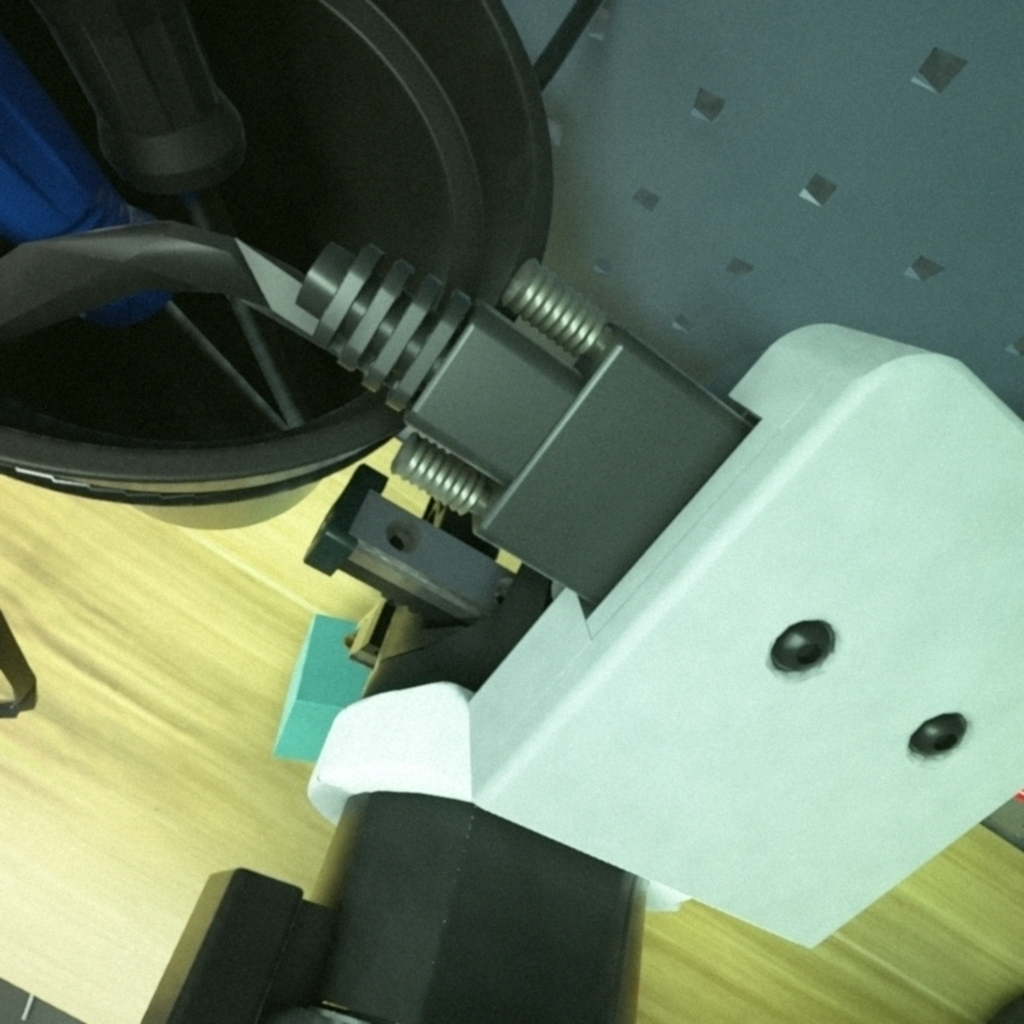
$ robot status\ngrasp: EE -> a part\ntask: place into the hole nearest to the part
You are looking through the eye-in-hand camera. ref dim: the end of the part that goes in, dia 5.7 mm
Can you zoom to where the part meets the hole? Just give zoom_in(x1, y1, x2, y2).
zoom_in(300, 600, 400, 700)
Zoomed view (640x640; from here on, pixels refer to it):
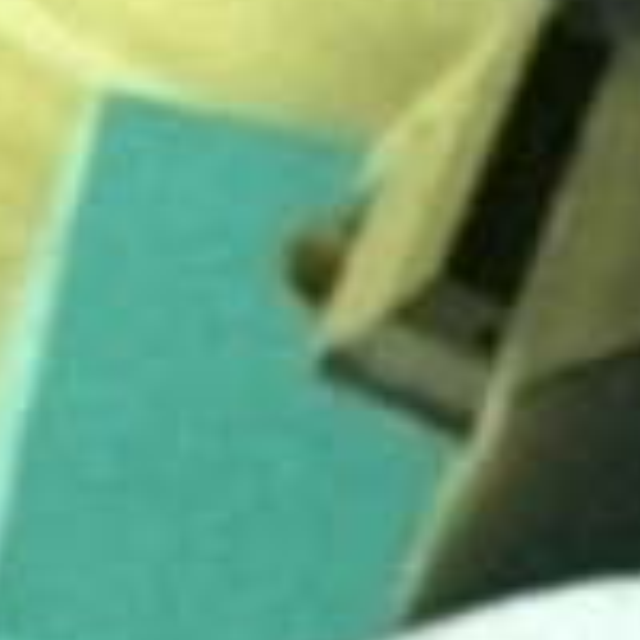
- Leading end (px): (348, 228)
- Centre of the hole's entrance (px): (336, 268)
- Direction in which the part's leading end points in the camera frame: [-0.58, 0.51, 0.64]
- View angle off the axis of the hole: 34°
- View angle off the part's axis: 33°
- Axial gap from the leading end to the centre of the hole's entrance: 0.40 cm
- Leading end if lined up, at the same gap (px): (351, 237)
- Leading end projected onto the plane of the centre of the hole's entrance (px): (333, 260)

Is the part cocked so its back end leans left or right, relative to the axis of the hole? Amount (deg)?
Hard to tell from this view: probably between 7° left and 23° right. I'd look again from closer, or from another side.

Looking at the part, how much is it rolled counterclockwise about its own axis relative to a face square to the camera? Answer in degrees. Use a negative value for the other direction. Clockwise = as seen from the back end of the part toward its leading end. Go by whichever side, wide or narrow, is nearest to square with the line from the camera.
25

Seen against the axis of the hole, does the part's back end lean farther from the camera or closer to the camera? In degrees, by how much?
Unclear from this view: probably between 18° closer and 12° farther. I'd look again from closer, or from another side.
